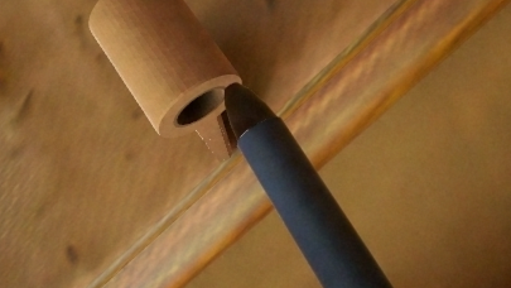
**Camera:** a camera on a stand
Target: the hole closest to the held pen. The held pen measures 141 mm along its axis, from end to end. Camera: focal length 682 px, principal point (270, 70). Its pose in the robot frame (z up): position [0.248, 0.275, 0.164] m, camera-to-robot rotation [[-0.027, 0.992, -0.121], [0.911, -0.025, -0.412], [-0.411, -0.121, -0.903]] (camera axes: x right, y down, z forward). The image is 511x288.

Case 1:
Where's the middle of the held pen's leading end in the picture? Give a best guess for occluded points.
(230, 86)
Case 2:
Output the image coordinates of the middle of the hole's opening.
(201, 107)
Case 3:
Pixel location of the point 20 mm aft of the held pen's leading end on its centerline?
(278, 163)
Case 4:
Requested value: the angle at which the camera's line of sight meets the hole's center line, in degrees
68.1
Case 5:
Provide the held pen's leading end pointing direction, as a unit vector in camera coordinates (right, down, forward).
[-0.49, -0.71, 0.51]
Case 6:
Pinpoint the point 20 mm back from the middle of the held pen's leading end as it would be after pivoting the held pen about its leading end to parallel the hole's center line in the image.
(287, 163)
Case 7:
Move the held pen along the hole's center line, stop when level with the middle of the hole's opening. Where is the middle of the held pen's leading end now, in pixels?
(224, 77)
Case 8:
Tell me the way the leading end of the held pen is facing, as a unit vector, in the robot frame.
[-0.76, -0.63, -0.17]
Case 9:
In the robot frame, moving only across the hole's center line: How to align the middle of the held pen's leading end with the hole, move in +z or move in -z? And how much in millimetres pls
2.8 mm -z
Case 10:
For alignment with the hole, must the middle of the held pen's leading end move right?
no
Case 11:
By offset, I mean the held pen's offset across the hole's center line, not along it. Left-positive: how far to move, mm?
7.5 mm
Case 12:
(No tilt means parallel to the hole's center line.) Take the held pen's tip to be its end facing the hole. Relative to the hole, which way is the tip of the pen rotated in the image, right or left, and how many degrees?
Right, 3.6 degrees
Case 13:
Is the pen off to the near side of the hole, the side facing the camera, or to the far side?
near
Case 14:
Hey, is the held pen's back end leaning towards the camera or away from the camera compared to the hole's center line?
towards
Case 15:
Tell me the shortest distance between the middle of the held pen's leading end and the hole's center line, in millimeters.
9.4
